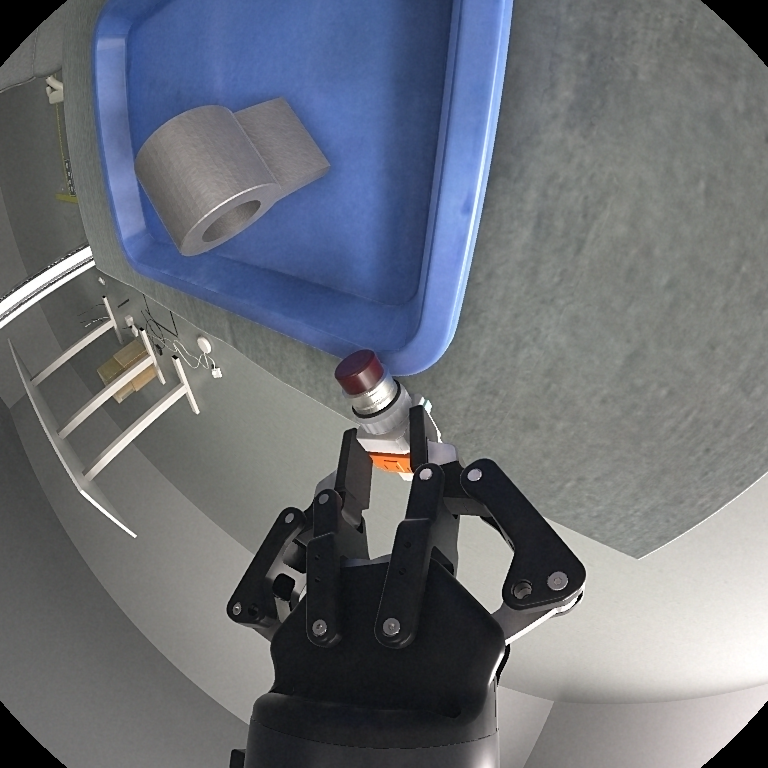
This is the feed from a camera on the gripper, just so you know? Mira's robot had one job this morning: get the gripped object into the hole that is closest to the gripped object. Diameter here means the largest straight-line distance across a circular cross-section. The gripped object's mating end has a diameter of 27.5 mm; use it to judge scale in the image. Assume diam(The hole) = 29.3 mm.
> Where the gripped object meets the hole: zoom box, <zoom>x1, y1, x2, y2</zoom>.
<zoom>60, 100, 530, 570</zoom>
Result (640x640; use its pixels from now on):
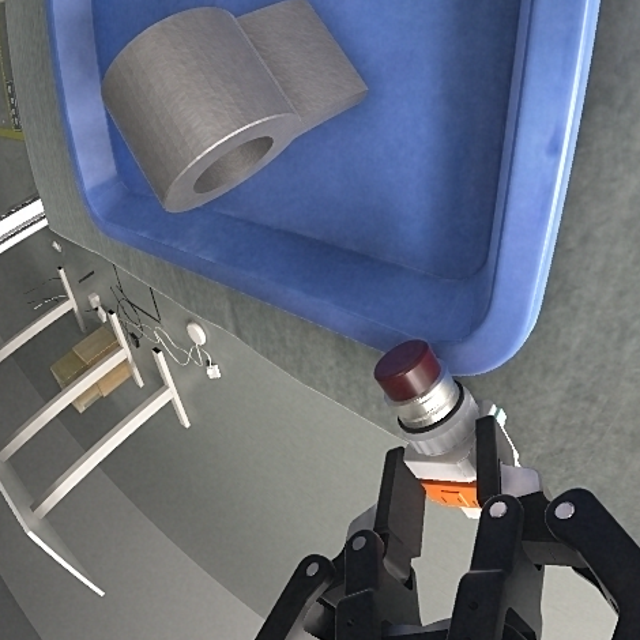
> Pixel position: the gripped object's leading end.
(398, 357)
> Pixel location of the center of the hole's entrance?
(233, 165)
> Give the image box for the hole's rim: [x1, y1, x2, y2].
[193, 136, 273, 193]
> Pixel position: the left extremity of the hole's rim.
(194, 192)
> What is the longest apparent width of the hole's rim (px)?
95
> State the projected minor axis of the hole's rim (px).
26
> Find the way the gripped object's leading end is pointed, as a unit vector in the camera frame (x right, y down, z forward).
[-0.46, -0.73, -0.51]
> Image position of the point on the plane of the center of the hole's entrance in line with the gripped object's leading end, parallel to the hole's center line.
(263, 147)
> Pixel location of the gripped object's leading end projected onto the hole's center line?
(372, 376)
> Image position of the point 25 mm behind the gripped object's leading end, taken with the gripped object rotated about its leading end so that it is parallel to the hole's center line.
(437, 416)
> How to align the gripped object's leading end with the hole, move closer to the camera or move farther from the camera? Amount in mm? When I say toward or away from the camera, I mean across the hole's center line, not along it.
1.9 mm closer
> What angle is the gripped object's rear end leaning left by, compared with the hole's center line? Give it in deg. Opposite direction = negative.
0
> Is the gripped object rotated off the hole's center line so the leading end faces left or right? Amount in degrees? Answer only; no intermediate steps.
0°
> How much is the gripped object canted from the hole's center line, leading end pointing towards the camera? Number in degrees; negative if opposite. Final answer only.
+11
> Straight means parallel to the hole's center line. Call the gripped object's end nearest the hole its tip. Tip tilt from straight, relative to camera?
11° toward the camera.
